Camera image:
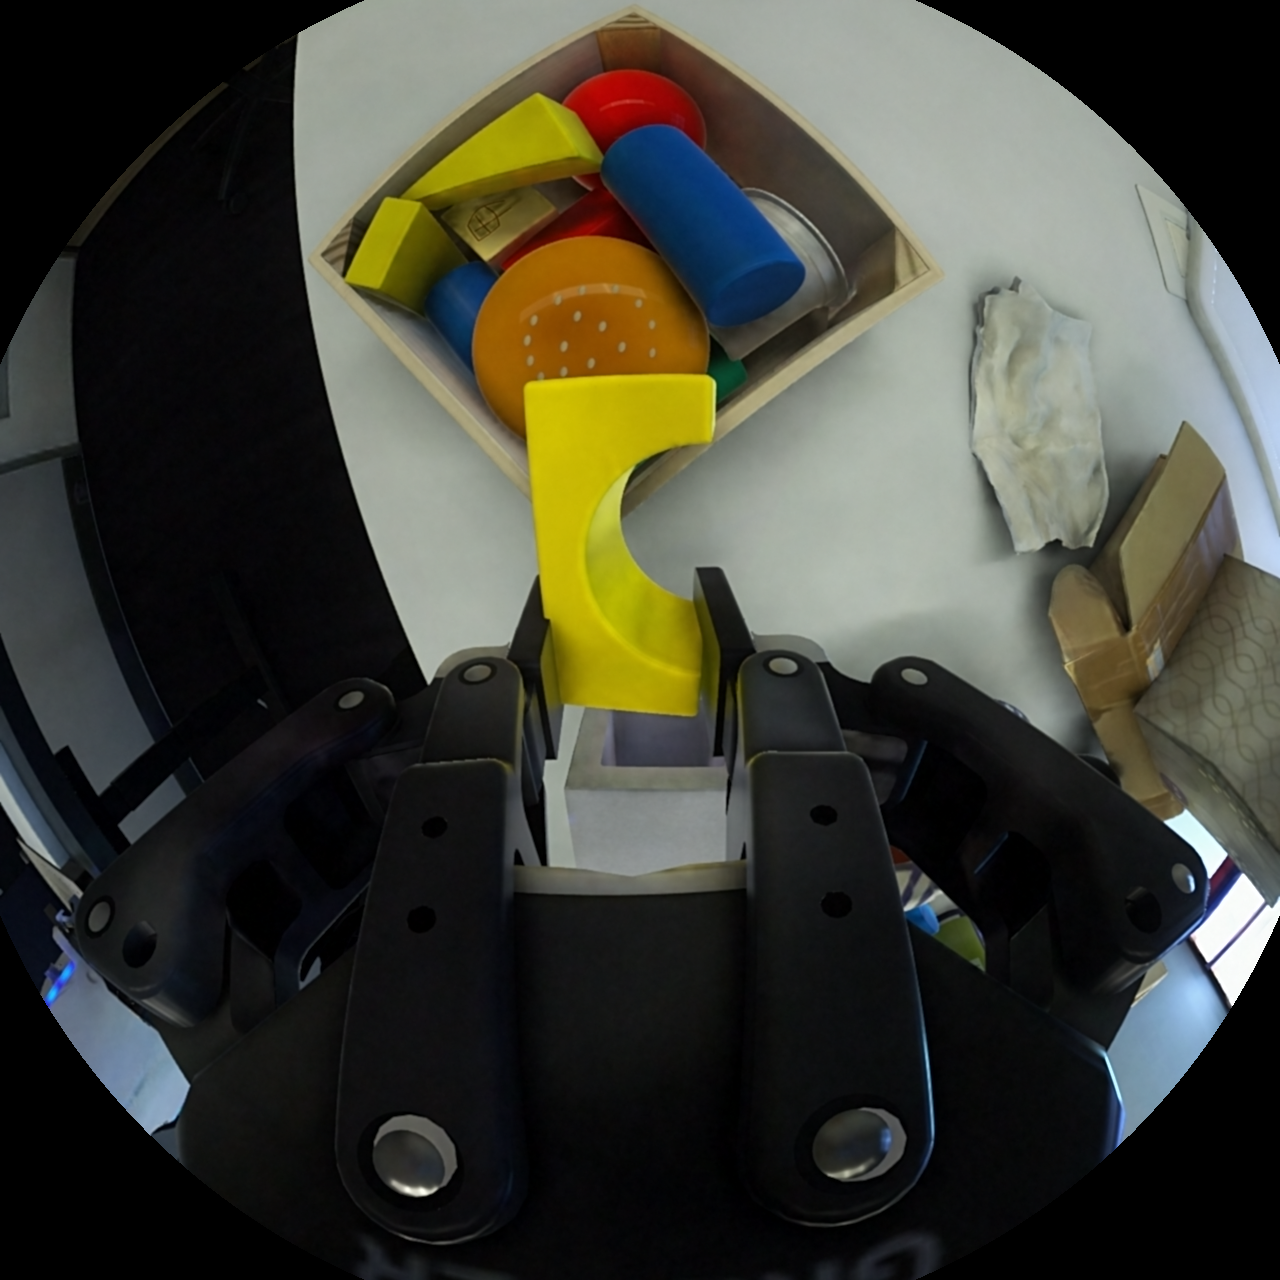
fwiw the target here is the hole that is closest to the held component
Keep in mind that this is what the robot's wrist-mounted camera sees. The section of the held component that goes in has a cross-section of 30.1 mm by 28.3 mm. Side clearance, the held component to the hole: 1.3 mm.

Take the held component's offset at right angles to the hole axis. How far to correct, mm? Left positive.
-6 mm

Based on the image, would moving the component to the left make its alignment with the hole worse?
Yes

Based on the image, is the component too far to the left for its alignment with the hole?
Yes

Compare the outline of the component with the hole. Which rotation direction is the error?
Clockwise

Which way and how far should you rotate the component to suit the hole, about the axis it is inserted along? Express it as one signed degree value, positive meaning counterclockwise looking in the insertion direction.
+7.2°

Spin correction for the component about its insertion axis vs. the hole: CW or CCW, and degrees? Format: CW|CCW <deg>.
CCW 7.2

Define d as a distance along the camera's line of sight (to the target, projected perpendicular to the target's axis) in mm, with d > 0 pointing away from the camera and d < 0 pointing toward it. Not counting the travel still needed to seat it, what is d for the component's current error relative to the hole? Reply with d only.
-17

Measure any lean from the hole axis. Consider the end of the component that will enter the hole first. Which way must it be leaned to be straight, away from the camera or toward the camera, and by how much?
Toward the camera, 6.5°

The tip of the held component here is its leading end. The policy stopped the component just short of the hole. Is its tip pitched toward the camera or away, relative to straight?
Its tip is pitched away from the camera.

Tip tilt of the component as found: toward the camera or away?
As found, the tip is tilted 6.5° away from the camera.

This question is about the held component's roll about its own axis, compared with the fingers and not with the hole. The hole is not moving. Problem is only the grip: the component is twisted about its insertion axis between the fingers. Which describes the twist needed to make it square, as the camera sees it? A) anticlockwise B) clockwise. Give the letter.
A

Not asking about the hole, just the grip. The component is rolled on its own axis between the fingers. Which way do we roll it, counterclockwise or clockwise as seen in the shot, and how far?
Counterclockwise, 10.6°

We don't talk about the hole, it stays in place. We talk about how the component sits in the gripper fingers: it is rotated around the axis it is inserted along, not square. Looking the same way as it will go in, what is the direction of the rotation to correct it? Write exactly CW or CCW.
CCW
